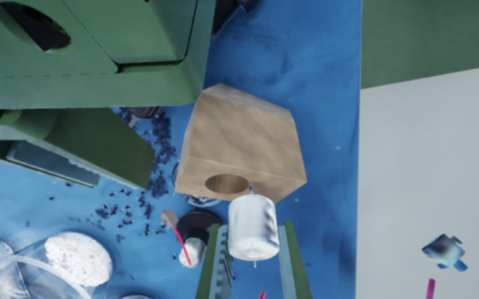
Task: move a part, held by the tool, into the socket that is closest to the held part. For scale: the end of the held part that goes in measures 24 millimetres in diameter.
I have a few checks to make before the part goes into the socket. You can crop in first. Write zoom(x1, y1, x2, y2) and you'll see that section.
zoom(90, 59, 330, 299)
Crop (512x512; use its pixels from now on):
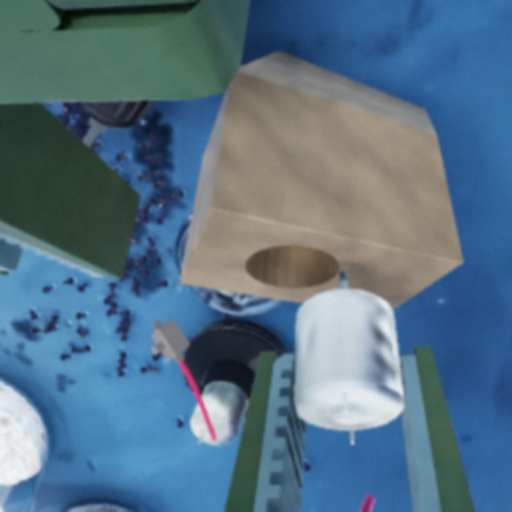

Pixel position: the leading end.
[342, 272]

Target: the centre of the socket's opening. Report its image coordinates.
[292, 268]

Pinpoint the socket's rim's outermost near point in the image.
[290, 245]

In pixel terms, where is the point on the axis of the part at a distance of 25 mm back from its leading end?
[346, 361]

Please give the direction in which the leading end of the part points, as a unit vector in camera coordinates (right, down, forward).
[0.01, -0.69, 0.73]

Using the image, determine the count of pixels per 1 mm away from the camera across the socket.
1.6

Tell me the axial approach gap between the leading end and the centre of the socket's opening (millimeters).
4

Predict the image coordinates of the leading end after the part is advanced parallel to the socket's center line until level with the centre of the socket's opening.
[342, 259]

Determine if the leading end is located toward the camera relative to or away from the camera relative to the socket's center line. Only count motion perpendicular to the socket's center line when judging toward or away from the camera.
Toward

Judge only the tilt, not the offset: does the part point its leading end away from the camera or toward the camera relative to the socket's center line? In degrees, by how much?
11° away

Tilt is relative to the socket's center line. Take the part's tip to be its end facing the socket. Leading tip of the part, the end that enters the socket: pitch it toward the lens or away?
Toward the lens
